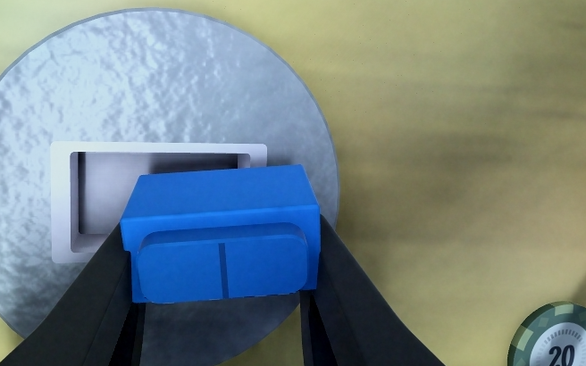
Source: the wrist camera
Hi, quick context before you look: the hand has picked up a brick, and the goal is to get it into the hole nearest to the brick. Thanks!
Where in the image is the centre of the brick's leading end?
(224, 206)
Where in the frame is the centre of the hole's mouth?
(163, 201)
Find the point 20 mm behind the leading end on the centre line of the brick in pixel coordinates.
(223, 258)
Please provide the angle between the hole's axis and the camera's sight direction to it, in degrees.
12°
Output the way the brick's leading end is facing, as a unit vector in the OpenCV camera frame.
[-0.07, -0.33, 0.94]
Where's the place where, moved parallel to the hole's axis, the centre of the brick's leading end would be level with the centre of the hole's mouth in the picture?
(216, 196)
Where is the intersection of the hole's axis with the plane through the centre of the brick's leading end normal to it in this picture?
(165, 212)
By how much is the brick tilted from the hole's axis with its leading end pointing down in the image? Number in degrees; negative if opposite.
-12
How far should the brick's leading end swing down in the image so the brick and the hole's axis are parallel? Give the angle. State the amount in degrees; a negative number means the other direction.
12
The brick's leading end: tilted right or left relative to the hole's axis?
Right
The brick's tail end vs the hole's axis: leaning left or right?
Left
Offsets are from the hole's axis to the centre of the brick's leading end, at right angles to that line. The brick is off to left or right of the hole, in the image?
Right
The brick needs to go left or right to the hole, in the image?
Left
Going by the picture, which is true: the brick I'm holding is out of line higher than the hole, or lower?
higher
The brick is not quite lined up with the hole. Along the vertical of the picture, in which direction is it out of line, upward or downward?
Upward
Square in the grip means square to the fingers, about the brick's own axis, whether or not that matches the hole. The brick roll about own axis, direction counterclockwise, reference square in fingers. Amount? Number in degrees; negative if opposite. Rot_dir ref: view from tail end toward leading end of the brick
5
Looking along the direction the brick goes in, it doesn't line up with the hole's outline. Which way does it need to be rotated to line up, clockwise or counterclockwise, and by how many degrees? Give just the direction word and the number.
clockwise 7
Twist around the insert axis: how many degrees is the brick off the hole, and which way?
7°, counterclockwise
